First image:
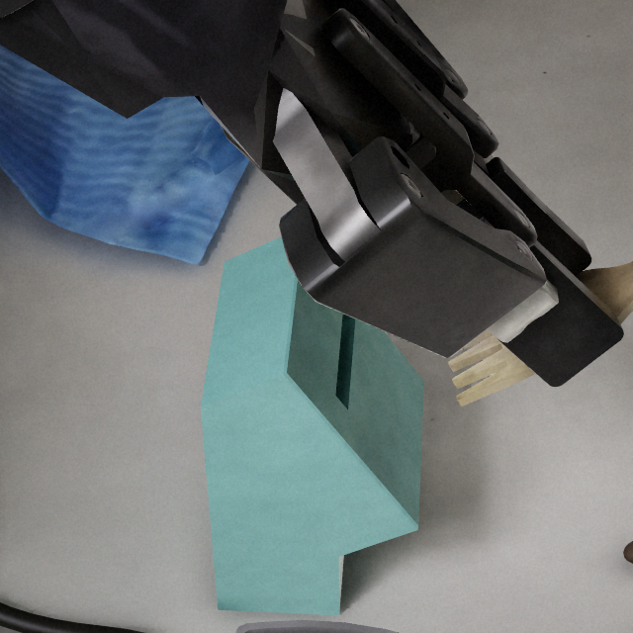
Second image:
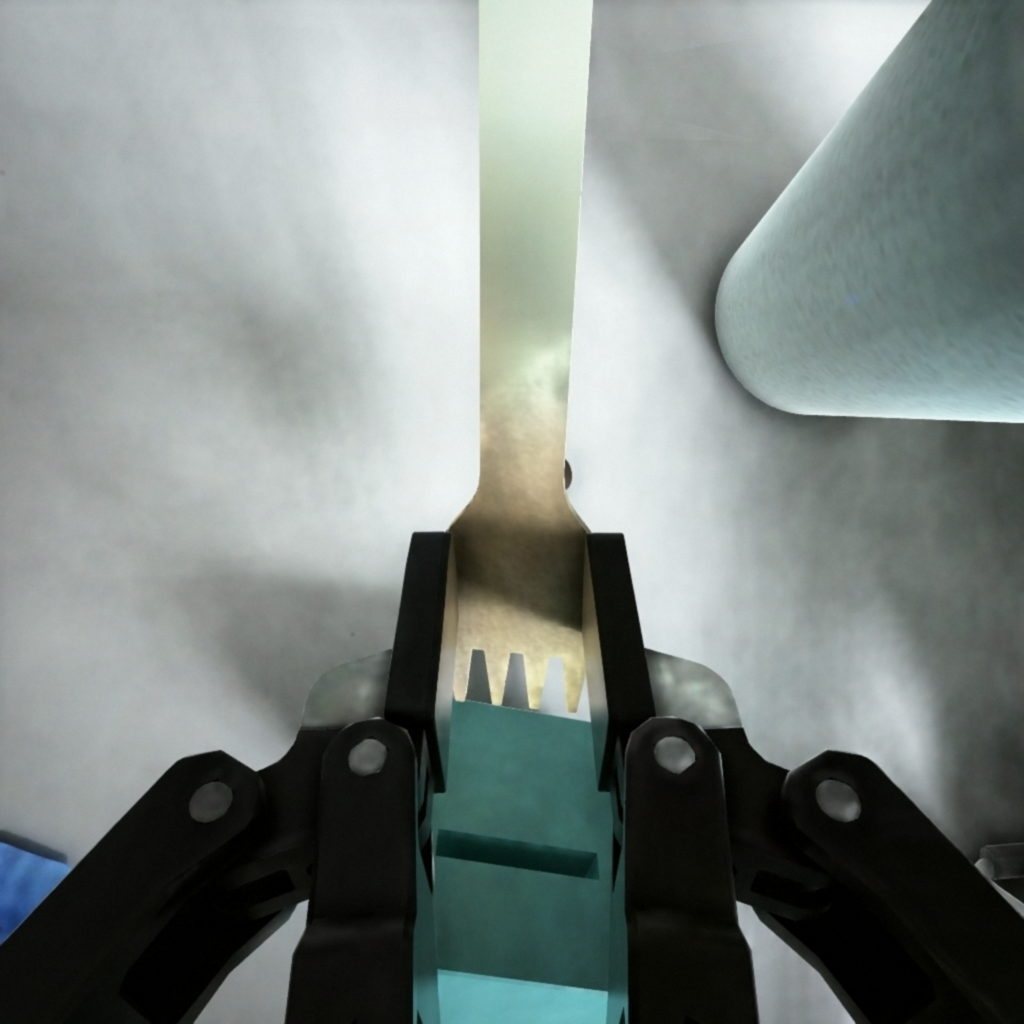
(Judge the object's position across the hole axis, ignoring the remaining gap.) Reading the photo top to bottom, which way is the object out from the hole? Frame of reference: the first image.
Toward the bottom
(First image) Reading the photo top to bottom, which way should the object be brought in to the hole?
Toward the top
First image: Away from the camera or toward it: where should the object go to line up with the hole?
Toward it
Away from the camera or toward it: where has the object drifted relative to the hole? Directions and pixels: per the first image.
Away from it
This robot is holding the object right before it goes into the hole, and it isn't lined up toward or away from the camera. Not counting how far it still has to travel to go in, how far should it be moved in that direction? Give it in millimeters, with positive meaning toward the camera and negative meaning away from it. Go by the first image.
+17.7 mm
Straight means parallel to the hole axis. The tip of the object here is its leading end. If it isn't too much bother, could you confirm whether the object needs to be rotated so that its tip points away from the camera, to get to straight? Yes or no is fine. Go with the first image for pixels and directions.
Yes
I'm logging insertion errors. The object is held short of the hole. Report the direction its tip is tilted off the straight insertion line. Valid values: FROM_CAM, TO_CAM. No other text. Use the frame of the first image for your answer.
TO_CAM
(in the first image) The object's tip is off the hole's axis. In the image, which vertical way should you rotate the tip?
Up
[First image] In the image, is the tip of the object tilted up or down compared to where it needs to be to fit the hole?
down
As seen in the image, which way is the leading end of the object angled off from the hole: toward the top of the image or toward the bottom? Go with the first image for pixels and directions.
bottom
